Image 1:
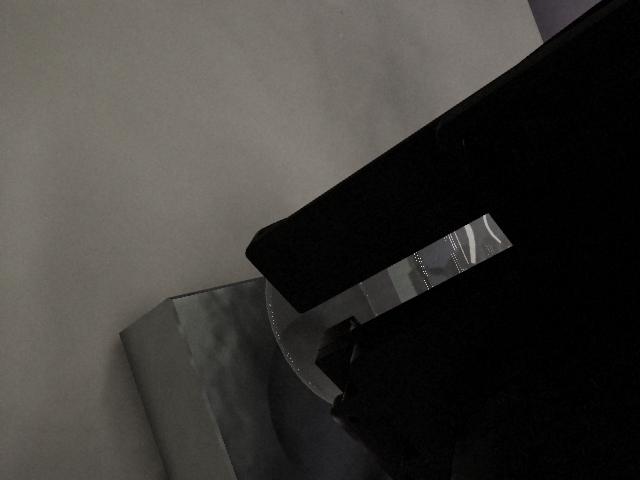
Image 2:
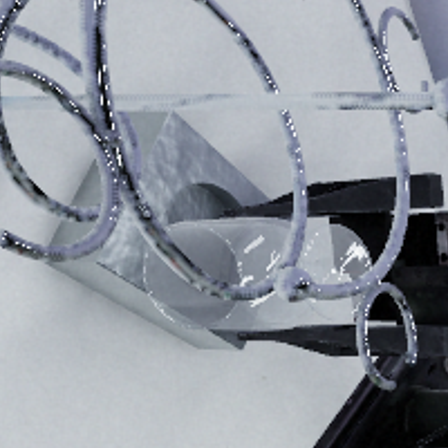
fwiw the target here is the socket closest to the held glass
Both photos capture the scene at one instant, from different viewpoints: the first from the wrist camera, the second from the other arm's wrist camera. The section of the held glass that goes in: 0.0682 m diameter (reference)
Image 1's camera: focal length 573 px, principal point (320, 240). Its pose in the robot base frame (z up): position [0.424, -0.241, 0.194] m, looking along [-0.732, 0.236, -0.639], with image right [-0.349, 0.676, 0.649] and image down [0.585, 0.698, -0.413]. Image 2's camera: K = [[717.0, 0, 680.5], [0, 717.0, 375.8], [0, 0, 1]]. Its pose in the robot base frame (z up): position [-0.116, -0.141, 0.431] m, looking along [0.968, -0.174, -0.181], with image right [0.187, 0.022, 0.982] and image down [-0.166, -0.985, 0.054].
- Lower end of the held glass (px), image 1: (330, 321)
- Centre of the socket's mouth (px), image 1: (345, 401)
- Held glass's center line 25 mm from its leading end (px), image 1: (380, 295)
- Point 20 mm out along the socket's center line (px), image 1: (383, 388)
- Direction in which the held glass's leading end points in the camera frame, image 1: [-0.72, 0.45, 0.53]
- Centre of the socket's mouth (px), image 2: (211, 239)
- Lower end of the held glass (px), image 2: (196, 276)
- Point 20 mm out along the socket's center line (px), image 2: (237, 240)
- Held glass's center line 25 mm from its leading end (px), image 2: (226, 275)
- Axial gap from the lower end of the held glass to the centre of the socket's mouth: 5 mm
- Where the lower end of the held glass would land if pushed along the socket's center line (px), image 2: (189, 275)
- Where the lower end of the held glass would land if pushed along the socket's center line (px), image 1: (322, 325)
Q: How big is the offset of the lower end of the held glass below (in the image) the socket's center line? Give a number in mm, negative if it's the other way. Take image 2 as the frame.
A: 24
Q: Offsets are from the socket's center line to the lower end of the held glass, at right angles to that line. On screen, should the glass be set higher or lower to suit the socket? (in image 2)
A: higher
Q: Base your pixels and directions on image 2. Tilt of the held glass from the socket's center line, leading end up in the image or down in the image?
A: Down
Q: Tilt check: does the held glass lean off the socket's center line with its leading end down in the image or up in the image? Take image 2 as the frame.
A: Down
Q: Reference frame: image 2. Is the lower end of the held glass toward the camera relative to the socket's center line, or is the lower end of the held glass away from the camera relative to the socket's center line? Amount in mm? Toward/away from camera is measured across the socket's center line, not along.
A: Toward, 19 mm
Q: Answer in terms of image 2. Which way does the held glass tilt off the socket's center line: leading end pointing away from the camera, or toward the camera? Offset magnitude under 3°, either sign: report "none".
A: Away
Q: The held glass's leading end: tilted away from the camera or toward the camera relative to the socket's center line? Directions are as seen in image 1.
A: Toward
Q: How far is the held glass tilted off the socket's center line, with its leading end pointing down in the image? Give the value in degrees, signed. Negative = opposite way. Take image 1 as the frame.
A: 1
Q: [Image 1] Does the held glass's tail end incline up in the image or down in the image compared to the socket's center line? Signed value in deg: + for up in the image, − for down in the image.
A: 1
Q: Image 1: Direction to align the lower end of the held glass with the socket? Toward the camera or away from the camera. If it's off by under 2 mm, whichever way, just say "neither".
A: Toward
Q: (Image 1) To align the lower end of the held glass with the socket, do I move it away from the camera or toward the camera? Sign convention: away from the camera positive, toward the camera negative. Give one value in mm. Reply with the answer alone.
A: -4
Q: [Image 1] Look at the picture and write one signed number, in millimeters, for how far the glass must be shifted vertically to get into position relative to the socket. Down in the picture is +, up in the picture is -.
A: +30 mm
